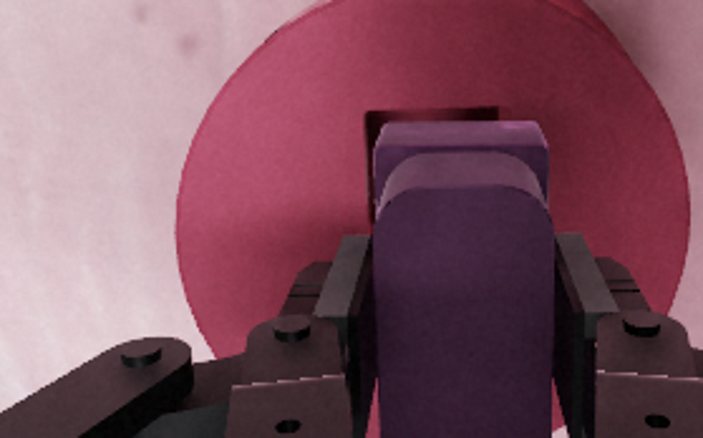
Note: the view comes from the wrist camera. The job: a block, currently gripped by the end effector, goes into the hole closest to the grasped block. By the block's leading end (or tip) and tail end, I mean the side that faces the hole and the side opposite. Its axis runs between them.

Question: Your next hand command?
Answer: Tilt the block's tail end 4.6° right and 2.0° away from the camera, pivoting on its leading end. Move the block 3.4 mm left and 4.9 mm away from the camera. Then slide it straight in.
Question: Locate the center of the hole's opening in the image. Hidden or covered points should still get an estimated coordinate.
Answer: (440, 240)
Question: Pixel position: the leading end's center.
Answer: (461, 268)
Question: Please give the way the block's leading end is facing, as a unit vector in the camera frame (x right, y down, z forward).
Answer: [-0.01, -0.23, 0.97]
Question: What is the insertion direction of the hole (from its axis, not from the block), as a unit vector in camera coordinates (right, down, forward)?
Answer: [-0.09, -0.24, 0.97]
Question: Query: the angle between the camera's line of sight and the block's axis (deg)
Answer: 22.6
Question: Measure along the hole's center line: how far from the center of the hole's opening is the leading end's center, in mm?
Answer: 29.7 mm
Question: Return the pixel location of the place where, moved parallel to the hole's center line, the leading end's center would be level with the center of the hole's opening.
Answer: (450, 219)
